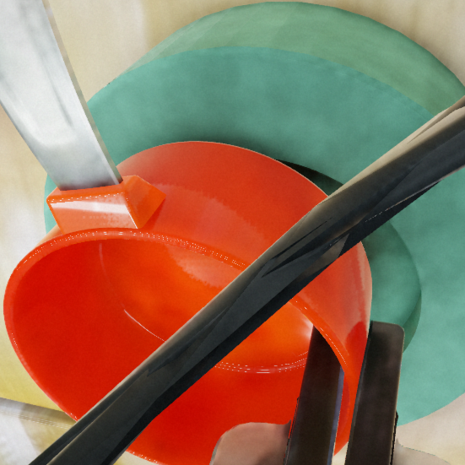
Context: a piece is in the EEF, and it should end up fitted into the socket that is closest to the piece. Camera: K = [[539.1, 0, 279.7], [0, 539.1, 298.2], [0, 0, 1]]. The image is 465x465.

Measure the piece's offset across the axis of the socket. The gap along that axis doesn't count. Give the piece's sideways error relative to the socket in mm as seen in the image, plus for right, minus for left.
-11.0 mm
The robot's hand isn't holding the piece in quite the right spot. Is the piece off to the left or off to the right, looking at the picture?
It's off to the left.
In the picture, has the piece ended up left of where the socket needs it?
Yes
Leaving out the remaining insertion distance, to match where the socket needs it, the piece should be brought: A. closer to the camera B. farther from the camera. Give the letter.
B
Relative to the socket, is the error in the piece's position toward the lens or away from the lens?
Toward the lens
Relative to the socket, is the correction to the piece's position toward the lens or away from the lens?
Away from the lens
